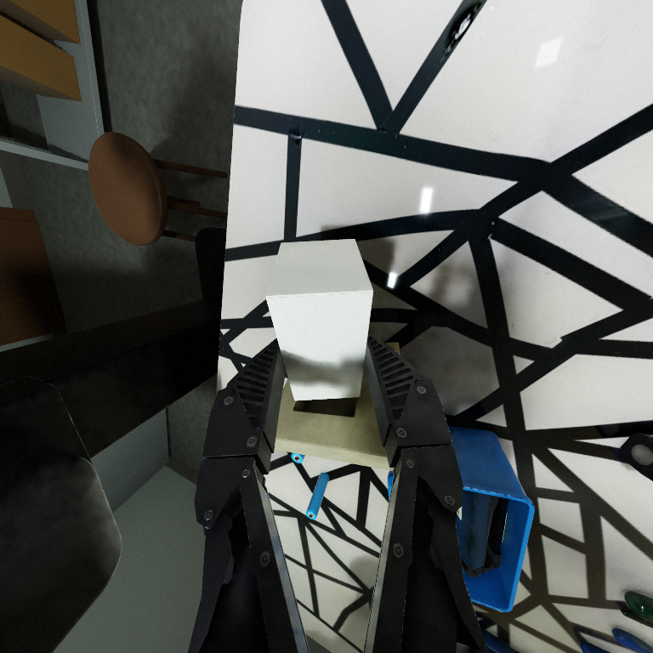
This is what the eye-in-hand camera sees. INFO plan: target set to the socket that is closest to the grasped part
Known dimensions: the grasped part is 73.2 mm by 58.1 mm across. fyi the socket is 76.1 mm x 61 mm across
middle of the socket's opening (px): (331, 379)
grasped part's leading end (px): (325, 365)
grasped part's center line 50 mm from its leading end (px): (323, 329)
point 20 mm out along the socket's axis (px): (326, 367)
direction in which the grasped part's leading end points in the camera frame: [0.04, 0.73, 0.68]
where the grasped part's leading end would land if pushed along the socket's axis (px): (330, 378)
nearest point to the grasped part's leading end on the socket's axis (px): (326, 367)
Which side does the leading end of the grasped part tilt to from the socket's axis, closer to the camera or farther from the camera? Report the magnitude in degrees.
farther, 8.5°
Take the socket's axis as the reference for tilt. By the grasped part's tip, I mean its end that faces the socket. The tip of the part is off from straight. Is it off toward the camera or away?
away
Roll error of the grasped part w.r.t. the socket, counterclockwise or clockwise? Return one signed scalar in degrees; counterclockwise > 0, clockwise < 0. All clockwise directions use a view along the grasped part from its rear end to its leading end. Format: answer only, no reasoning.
16.0
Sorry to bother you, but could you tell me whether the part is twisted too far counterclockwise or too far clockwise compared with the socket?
Counterclockwise
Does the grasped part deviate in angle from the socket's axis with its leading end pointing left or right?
left
